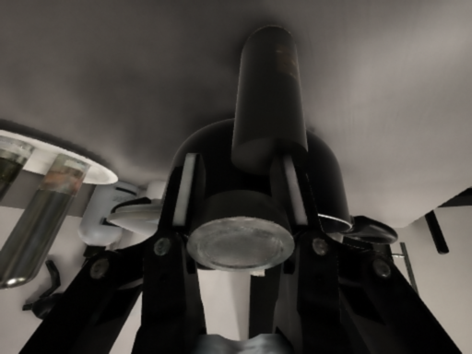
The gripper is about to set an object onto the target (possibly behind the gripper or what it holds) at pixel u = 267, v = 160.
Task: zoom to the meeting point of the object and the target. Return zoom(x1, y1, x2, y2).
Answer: zoom(110, 70, 330, 290)
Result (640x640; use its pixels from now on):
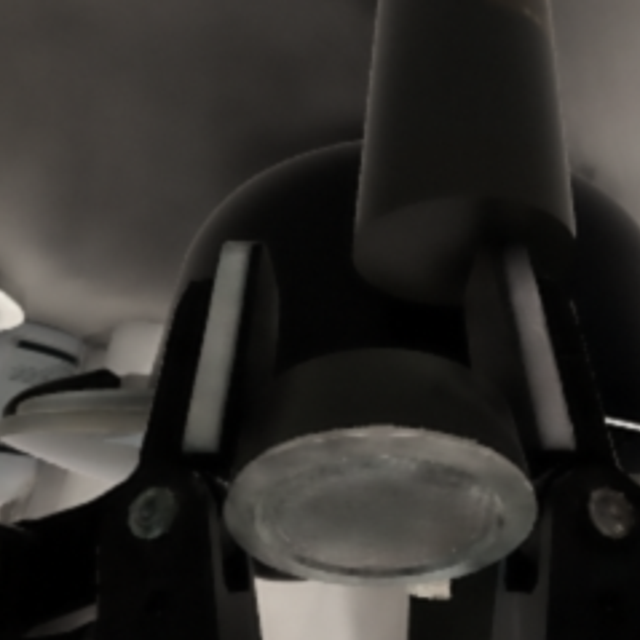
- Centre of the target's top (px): (458, 262)
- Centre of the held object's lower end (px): (377, 443)
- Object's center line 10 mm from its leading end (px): (378, 506)
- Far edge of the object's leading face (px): (387, 510)
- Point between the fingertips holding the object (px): (375, 263)
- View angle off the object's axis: 55 deg
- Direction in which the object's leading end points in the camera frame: [0.01, -0.64, 0.77]
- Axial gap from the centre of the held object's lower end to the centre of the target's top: 35 mm
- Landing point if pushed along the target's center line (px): (391, 247)
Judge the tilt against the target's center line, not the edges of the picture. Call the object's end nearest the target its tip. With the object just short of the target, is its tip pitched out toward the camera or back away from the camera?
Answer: Back away from the camera
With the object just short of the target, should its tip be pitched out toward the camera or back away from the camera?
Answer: Out toward the camera
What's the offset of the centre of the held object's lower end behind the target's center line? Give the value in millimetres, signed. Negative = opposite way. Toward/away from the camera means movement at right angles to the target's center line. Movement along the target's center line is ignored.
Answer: -5
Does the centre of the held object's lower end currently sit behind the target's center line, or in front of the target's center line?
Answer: In front
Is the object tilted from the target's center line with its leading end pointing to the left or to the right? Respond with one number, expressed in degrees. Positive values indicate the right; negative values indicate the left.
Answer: -6
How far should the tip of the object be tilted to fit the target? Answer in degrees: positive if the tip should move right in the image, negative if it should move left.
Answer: +6°
